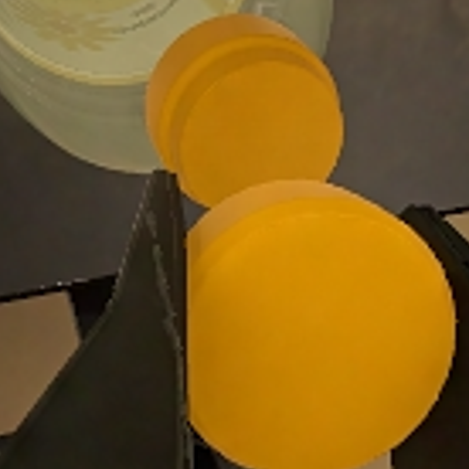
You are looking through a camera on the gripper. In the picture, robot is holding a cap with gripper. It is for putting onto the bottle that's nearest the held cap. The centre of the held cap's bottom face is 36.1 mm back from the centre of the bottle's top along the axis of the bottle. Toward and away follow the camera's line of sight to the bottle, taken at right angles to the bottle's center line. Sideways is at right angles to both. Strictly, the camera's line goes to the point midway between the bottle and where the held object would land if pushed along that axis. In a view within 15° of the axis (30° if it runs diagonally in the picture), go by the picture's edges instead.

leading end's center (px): [291, 309]
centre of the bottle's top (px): [265, 146]
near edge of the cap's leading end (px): [215, 204]
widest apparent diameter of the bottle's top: 174 px
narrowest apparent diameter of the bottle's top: 149 px
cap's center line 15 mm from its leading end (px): [318, 347]
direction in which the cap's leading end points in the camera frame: [-0.20, -0.28, 0.94]
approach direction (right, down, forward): [-0.35, -0.58, 0.74]
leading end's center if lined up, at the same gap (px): [357, 269]
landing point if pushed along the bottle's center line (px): [212, 178]
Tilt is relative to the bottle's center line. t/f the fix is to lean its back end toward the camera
false
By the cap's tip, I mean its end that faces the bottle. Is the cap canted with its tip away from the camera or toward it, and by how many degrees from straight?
Tip away from the camera, 22°
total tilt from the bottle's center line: 22°
